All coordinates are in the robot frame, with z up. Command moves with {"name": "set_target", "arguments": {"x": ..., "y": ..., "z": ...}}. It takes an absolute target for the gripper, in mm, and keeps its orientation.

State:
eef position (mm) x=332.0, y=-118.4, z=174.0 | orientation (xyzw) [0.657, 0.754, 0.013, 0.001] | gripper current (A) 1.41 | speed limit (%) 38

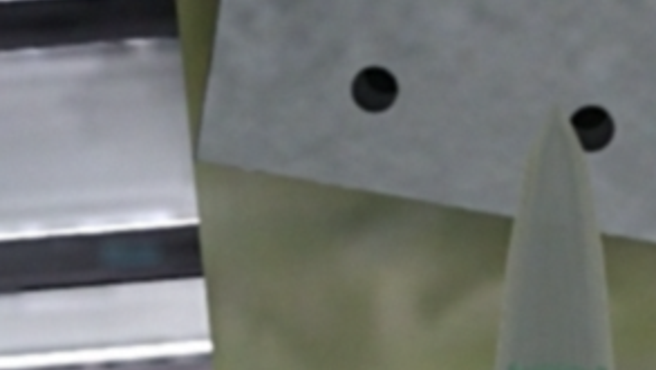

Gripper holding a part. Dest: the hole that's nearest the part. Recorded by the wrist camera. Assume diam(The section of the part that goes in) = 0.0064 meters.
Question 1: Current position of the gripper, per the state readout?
x=332.0, y=-118.4, z=174.0
